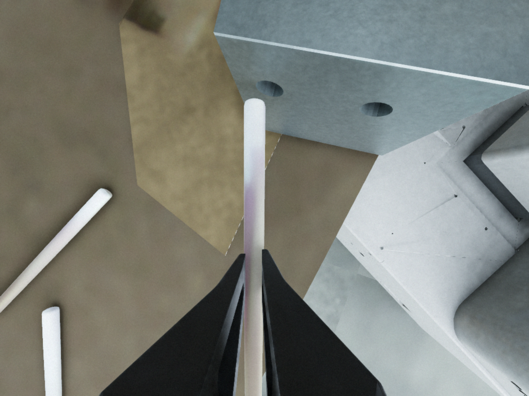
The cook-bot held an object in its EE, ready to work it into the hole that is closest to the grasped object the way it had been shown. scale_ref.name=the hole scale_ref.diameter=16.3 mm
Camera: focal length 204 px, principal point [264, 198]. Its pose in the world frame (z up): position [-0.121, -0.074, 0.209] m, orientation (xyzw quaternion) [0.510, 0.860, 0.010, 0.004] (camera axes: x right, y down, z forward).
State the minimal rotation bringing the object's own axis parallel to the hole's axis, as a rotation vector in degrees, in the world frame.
[-1, 3, -14]
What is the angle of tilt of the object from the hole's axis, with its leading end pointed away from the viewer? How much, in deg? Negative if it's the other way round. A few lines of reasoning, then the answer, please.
If it were straight, the object would be seen about 67° from end-on
It's seen about 62° from end-on
Its rear end leans 67 - 62 = 5° toward the viewer, so its leading end points away from the viewer
Final answer: 5
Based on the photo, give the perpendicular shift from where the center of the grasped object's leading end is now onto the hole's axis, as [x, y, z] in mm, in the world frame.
[-1.6, 6.0, -2.5]
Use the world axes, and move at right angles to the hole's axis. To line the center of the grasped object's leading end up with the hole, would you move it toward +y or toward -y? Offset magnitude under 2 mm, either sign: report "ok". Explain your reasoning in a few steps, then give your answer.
Move to the right ≈ 6.4 mm, along [-0.25, 0.96, -0.12]
Move away from the viewer ≈ 1.7 mm, along [0.03, -0.12, -0.99]
y: 6.4 × 0.96 + 1.7 × -0.12 = 5.9 mm
Final answer: +y
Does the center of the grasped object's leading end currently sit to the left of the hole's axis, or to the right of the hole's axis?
Left
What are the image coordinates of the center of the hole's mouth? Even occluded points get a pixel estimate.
[269, 89]
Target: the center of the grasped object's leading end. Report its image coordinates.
[254, 102]
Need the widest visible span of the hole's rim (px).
29 px
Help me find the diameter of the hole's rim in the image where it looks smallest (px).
14 px
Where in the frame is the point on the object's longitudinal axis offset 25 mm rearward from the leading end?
[254, 145]
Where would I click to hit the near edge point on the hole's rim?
[271, 81]
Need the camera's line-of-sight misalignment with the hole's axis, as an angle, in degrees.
64 degrees
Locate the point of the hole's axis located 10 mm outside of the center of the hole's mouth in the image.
[265, 106]
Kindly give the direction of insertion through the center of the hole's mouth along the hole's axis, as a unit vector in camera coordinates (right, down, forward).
[0.24, -0.97, -0.02]
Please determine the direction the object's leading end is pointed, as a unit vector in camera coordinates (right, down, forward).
[0.00, -1.00, 0.04]
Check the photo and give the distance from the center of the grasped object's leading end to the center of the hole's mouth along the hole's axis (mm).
10.4 mm
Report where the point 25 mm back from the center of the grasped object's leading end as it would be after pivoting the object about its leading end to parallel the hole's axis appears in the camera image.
[244, 145]
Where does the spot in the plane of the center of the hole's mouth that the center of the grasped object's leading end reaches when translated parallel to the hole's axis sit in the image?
[259, 84]
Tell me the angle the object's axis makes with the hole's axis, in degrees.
14 degrees
